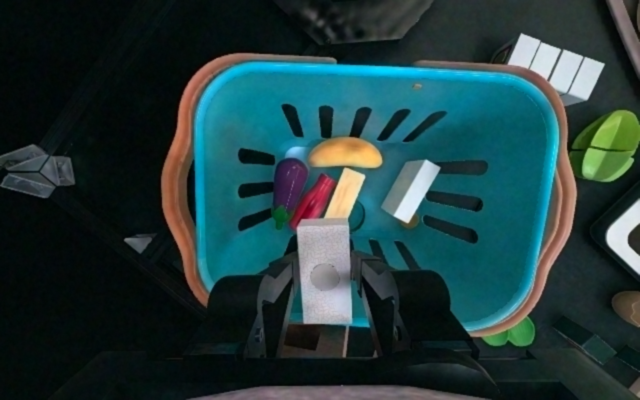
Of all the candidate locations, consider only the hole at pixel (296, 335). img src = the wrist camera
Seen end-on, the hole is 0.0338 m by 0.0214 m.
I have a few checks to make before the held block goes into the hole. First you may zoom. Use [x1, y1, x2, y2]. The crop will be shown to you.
[200, 190, 410, 400]
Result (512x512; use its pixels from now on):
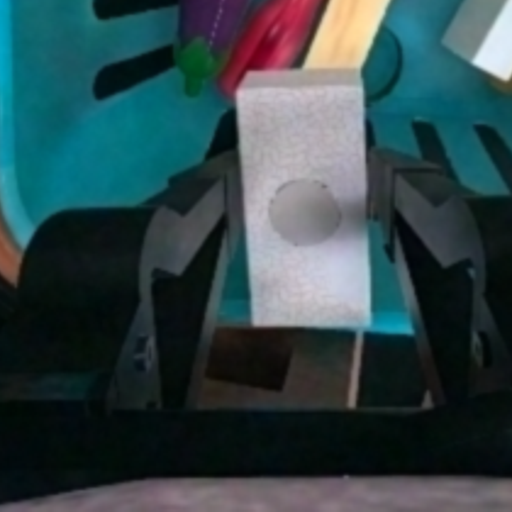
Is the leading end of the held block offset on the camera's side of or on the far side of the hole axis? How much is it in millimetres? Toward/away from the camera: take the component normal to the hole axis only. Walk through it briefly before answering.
Leading end at (312, 303), hole at (234, 354)
Gap along the axis ≈ 17.4 mm
Pushed straight in, it lands at (310, 357)
Its miss has a component of 2.4 px towards the camera
Scale that way ≈ 2.45 px/mm
Offset = 2.4 / 2.45 = 1.0 mm
Final answer: 1.0 mm to the camera's side
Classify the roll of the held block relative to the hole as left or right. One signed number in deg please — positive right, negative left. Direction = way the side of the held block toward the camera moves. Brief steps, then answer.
Across its leading end, its midline runs from (256, 303) to (368, 302)
Matched to the hole, that would run from (257, 298) to (368, 307)
So it's rolled about 7° right
Final answer: 7
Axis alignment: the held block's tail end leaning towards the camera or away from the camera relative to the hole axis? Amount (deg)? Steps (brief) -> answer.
If it were straight, the held block would be seen about 56° from end-on
It's seen about 54° from end-on
Its tail end leans 56 - 54 = 2° towards the camera, so its leading end points away from the camera
Final answer: 2° towards
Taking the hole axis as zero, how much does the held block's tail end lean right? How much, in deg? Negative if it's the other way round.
-4
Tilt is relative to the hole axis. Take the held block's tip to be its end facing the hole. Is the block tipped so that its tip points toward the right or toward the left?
Its tip points toward the right.
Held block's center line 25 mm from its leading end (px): (308, 223)
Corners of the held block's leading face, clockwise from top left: (260, 281), (366, 280), (371, 327), (251, 327)
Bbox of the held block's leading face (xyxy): [251, 280, 371, 327]
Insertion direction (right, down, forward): [-0.02, 0.99, 0.13]
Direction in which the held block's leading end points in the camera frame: [0.05, 0.99, 0.15]
